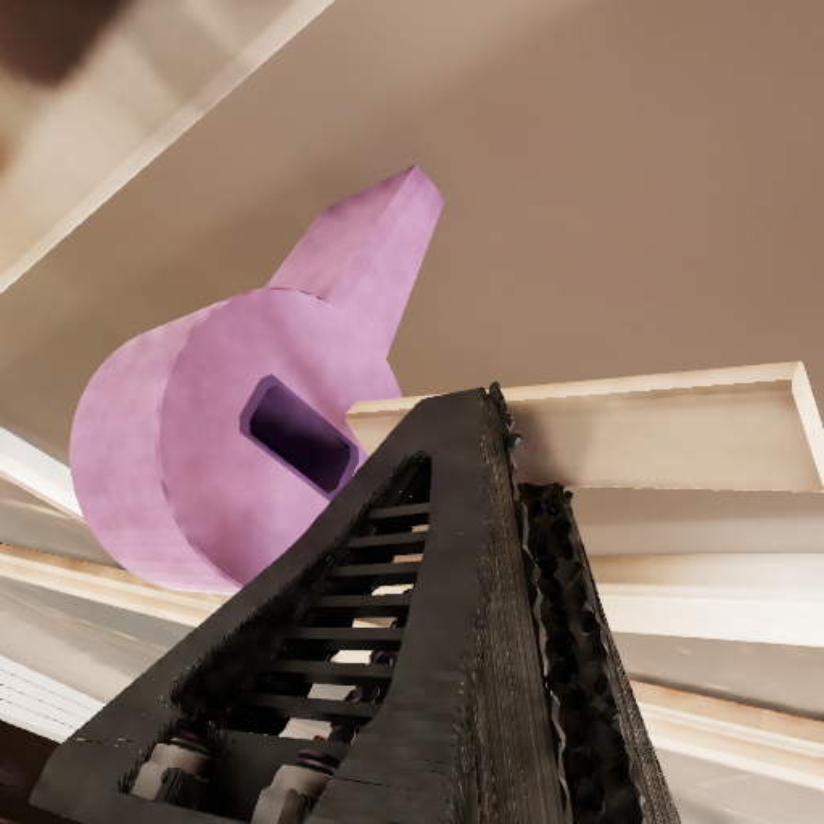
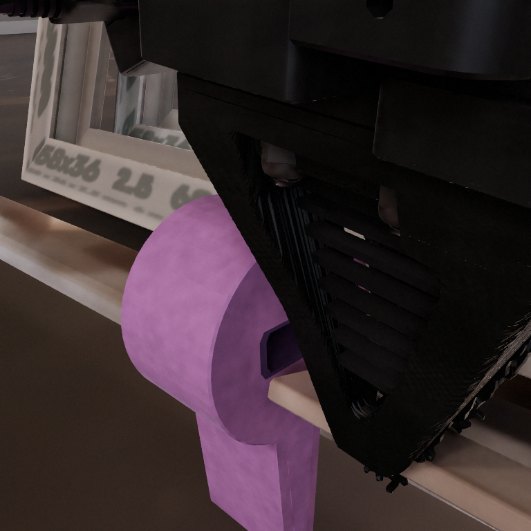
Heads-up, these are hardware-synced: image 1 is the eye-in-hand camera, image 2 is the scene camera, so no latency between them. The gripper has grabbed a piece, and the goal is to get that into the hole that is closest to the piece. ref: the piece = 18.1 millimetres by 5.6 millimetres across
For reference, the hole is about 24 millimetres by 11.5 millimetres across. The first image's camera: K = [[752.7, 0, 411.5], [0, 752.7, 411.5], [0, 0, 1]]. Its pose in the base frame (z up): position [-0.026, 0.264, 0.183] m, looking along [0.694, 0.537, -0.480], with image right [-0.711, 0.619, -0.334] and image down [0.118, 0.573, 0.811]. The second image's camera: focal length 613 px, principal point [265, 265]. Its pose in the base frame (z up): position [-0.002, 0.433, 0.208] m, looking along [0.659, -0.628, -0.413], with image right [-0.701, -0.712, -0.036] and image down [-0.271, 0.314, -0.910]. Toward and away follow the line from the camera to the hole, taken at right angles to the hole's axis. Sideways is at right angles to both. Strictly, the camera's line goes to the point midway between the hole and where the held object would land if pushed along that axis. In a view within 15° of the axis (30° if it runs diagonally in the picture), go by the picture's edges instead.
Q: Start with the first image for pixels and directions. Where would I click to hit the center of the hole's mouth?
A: [302, 440]
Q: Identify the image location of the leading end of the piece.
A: [373, 443]
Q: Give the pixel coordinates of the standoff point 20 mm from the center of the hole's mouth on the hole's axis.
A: [371, 430]
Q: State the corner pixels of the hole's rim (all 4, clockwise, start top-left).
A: [271, 380], [354, 449], [332, 497], [244, 429]
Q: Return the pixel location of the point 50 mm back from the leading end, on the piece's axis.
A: [595, 435]
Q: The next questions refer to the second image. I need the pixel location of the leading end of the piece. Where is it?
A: [295, 383]
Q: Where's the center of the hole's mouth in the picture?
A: [299, 337]
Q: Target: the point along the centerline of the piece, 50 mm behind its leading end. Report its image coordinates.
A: [483, 481]
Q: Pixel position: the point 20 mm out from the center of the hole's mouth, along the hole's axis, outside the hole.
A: [361, 366]
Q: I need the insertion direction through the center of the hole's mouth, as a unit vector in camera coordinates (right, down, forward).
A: [-0.70, -0.27, 0.66]
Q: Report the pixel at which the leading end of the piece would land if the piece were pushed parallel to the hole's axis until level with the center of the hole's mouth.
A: [272, 370]
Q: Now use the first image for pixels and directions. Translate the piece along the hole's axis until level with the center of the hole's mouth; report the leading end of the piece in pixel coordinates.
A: [347, 446]
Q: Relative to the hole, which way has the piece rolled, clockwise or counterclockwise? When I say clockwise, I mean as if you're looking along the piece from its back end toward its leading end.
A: clockwise
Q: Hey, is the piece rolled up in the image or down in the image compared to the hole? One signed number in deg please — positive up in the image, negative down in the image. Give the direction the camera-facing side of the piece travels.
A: 15
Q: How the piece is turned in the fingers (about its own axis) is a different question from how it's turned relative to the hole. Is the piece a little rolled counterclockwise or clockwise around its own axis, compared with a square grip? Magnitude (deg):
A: clockwise, 16°
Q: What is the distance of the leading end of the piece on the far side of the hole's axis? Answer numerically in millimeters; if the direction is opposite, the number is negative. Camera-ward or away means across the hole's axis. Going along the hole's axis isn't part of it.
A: 11.2
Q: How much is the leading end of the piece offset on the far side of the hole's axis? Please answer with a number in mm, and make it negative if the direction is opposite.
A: 11.2
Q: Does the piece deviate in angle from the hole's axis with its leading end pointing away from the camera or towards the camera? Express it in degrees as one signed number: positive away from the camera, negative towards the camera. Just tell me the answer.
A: 0
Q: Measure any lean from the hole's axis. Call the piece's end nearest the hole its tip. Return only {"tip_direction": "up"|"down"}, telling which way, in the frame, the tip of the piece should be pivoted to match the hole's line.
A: {"tip_direction": "down"}
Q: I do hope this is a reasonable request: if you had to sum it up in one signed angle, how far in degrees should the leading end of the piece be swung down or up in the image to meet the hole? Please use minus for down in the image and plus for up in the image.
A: -4°
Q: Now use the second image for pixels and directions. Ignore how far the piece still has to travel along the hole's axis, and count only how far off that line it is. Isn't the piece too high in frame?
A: No
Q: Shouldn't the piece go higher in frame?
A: Yes
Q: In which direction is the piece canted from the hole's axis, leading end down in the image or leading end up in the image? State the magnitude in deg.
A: down, 1°
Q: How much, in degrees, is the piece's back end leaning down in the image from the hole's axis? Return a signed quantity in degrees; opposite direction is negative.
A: -1
